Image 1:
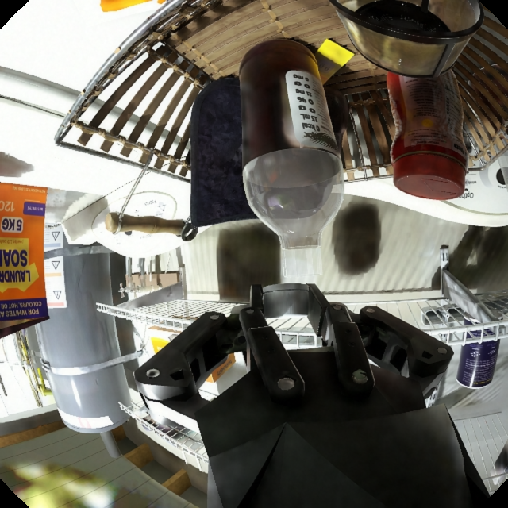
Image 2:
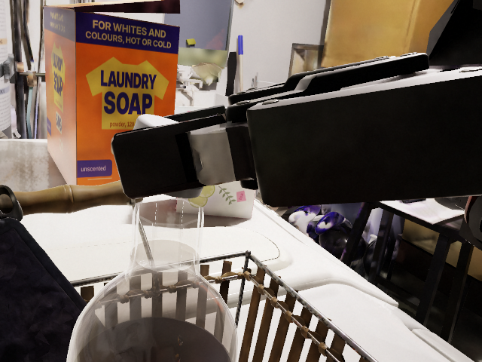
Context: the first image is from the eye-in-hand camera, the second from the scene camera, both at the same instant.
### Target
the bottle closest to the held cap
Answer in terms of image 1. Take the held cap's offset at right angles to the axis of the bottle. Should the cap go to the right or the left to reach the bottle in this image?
The right
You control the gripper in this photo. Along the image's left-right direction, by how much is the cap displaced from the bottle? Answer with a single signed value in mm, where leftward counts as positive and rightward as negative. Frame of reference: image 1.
+12.1 mm
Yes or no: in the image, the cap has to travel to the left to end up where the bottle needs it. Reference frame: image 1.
No
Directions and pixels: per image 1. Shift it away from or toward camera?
Toward
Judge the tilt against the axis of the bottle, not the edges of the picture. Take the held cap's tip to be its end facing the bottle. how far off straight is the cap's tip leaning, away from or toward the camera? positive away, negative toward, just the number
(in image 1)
+15°
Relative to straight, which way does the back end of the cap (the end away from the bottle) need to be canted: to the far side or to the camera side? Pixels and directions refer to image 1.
Far side
